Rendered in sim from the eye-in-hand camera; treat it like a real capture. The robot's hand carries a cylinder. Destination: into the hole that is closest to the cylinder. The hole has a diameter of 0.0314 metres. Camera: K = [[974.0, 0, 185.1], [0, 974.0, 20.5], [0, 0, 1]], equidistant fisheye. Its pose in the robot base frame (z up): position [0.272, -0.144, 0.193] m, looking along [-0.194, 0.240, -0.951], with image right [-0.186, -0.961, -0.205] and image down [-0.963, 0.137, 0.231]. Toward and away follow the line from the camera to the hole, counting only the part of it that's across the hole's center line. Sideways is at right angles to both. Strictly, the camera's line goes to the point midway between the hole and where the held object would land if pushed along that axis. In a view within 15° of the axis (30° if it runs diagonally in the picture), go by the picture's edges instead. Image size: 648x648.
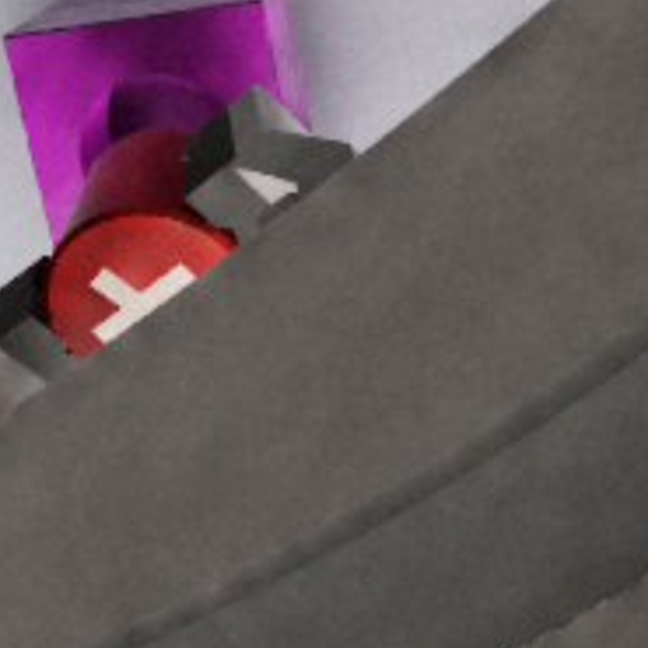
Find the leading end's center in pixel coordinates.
[171, 210]
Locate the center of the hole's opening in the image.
[161, 157]
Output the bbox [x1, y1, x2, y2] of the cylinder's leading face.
[82, 126, 262, 287]
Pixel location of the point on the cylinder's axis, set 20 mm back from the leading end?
[157, 268]
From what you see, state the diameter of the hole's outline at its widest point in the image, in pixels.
173
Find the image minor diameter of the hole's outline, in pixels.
156
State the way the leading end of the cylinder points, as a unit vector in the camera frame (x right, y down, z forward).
[0.09, -0.26, 0.96]
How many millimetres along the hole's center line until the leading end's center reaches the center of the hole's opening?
13 mm
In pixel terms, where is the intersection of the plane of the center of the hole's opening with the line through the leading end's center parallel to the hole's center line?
[186, 180]
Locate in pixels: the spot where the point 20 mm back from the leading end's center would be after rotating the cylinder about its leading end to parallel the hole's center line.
[142, 263]
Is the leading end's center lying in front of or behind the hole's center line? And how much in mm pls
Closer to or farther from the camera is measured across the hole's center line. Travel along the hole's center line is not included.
2 mm behind
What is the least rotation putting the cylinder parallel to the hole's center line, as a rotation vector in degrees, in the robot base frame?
[-6, 3, 0]
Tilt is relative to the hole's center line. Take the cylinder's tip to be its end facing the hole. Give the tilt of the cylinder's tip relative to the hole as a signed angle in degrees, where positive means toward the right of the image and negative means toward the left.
-7°
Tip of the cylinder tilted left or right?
Left
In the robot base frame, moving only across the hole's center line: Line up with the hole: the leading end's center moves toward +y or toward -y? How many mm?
4 mm +y
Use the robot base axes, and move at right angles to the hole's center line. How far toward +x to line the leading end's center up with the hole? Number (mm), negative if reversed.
5
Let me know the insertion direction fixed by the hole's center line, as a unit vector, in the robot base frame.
[0.00, 0.00, -1.00]
